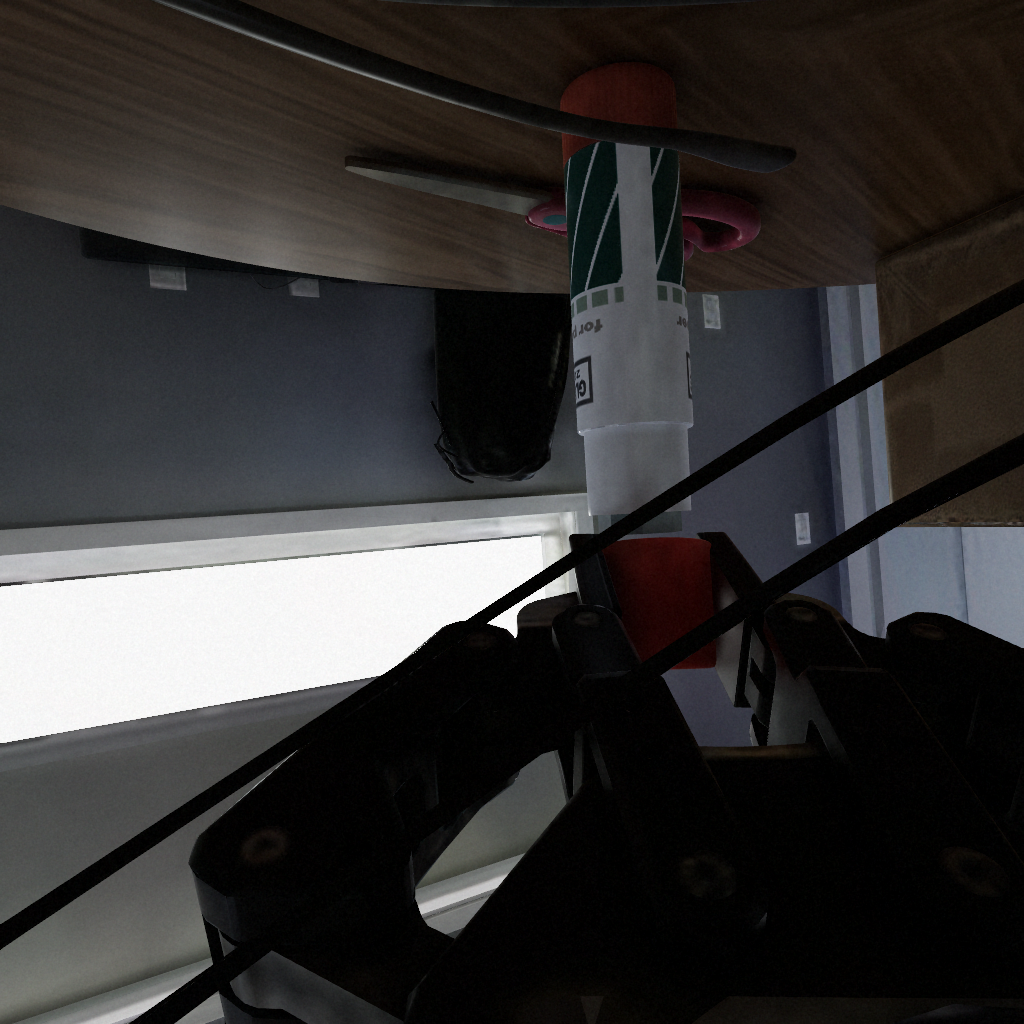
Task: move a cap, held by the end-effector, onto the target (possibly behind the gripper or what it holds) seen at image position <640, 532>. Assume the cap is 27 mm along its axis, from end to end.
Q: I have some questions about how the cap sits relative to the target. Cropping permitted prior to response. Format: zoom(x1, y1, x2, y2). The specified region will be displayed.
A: zoom(570, 520, 740, 690)
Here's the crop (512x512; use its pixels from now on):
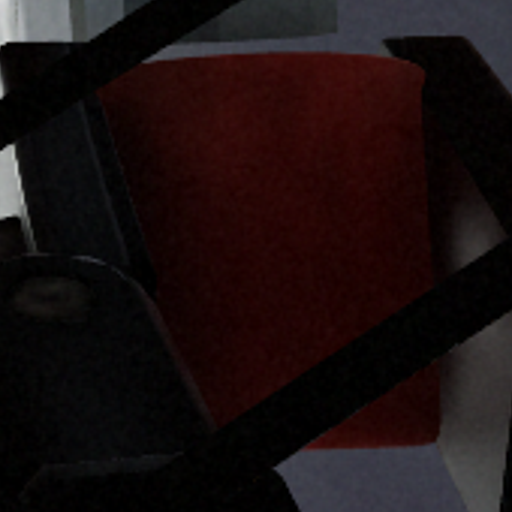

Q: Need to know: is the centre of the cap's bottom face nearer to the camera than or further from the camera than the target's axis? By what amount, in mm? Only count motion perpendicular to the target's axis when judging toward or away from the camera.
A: Unclear from this view: probably between 30.0 mm nearer and 1.0 mm nearer. I'd look again from closer, or from another side.

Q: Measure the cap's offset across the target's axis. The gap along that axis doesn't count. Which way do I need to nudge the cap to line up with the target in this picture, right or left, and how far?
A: Left, 2.0 mm

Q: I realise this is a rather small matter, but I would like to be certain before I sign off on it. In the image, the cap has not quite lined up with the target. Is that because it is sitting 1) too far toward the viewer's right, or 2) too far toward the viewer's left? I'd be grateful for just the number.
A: 1

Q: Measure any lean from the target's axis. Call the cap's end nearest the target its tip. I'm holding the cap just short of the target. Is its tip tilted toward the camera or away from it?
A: Away from the camera.

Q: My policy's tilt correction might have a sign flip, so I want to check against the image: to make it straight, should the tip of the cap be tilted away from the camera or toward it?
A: The tip should be tilted toward the camera.

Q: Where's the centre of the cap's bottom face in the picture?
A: (240, 80)

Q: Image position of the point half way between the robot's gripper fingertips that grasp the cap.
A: (223, 160)

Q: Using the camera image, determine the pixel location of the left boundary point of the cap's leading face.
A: (61, 89)

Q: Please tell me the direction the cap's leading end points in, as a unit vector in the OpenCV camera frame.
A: [-0.02, -0.98, 0.20]

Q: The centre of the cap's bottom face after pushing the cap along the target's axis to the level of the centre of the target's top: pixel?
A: (238, 40)

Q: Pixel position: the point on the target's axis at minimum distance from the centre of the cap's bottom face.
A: (213, 77)
